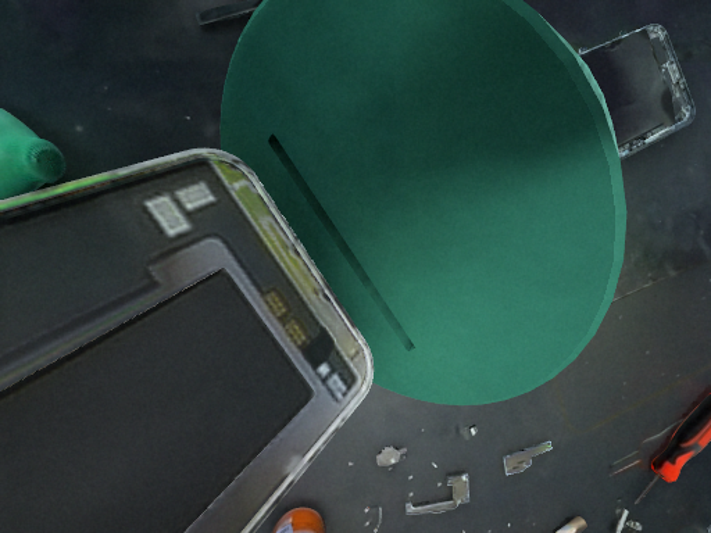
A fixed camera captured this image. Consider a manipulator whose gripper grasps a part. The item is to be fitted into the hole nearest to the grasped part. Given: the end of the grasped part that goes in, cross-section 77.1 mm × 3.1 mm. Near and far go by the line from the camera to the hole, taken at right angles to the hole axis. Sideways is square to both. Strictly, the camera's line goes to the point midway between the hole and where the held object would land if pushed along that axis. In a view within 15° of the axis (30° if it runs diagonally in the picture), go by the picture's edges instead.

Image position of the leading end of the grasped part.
[315, 263]
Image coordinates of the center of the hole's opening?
[343, 247]
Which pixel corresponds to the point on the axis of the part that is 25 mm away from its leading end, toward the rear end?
[233, 316]
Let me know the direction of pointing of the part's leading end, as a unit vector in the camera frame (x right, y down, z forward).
[0.66, -0.49, 0.57]
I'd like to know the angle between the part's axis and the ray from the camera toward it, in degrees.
61.9
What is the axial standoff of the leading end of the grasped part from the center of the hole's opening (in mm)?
11.3
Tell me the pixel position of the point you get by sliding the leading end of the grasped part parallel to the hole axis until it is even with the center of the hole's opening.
[341, 246]
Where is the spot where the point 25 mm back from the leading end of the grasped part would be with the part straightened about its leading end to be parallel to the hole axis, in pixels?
[236, 314]
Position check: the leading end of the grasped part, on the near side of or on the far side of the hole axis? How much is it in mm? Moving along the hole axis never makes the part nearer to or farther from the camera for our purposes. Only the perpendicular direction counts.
0.6 mm to the far side
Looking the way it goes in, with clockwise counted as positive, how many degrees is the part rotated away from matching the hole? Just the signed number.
+2.3
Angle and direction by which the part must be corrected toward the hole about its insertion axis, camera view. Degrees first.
2.3° counterclockwise
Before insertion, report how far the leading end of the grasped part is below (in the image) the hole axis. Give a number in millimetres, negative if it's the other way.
-0.6
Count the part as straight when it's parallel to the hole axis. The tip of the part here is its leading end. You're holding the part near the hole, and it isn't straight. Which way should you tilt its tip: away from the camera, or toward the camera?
away
